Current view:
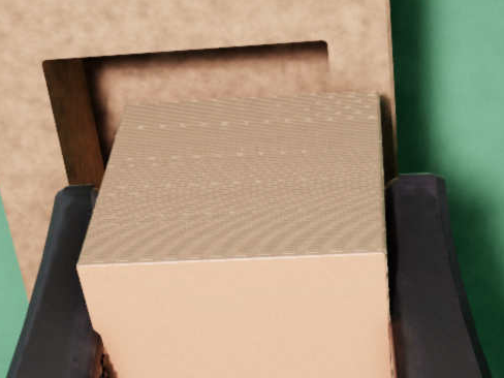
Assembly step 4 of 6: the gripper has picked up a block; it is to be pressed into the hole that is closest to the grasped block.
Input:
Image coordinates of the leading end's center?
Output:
[263, 193]
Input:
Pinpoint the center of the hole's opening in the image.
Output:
[201, 171]
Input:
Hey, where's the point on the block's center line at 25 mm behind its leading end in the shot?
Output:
[249, 334]
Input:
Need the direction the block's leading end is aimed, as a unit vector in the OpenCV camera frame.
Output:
[0.02, -0.58, 0.81]
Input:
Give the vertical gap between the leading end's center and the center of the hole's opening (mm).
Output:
3 mm
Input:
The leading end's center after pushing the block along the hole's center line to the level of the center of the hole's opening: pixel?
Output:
[265, 180]
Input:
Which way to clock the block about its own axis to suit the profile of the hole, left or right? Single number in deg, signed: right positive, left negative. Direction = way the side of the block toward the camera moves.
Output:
-0.5
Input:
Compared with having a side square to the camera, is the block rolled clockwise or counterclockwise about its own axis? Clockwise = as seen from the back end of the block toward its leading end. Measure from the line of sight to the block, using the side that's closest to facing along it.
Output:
counterclockwise
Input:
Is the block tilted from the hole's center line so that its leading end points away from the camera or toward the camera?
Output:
toward
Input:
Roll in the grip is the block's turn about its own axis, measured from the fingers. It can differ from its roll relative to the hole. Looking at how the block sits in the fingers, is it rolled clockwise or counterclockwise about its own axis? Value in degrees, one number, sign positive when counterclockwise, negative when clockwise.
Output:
0.6
